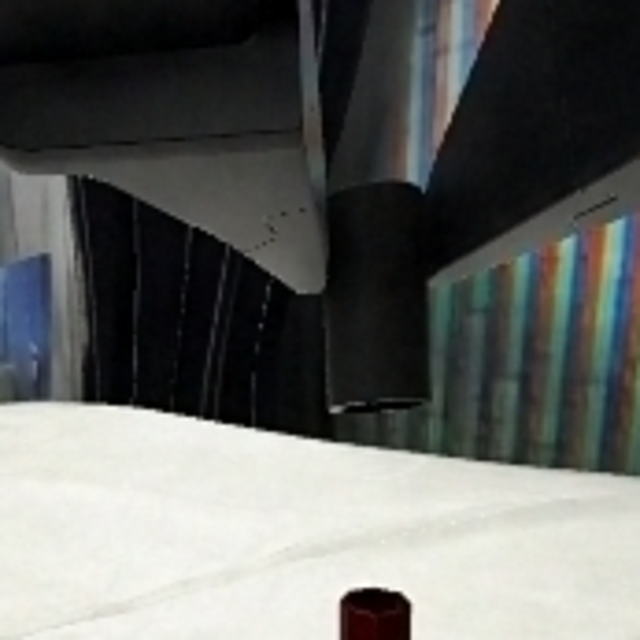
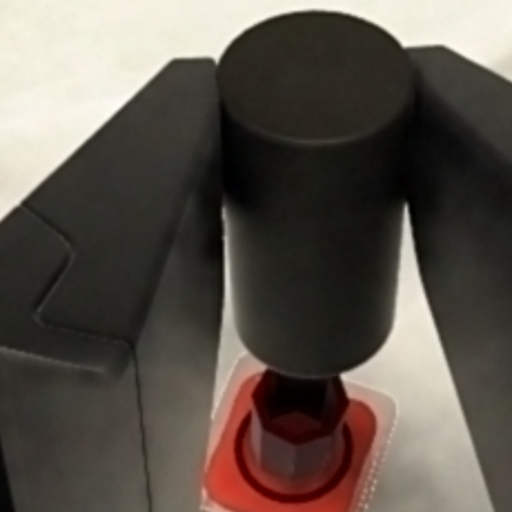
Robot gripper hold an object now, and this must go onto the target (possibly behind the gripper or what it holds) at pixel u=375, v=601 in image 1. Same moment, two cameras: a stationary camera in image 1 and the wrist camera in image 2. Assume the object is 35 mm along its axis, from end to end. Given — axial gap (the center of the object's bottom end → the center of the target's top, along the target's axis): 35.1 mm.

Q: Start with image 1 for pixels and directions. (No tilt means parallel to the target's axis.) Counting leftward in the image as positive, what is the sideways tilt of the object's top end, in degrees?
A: 3°

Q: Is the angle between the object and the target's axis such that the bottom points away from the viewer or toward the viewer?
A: Toward

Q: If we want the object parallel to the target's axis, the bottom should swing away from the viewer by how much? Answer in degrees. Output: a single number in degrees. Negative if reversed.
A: 17
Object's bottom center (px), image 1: (379, 407)
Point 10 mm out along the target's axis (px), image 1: (376, 549)
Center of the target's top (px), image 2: (300, 398)
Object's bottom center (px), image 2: (313, 312)
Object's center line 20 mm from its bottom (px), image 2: (314, 186)
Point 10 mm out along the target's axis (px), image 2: (303, 379)
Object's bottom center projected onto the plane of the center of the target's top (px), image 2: (302, 394)
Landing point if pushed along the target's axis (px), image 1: (376, 599)

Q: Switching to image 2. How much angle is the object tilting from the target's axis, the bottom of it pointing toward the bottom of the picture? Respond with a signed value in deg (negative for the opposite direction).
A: 17

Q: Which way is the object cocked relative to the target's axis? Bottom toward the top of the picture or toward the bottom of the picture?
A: Down
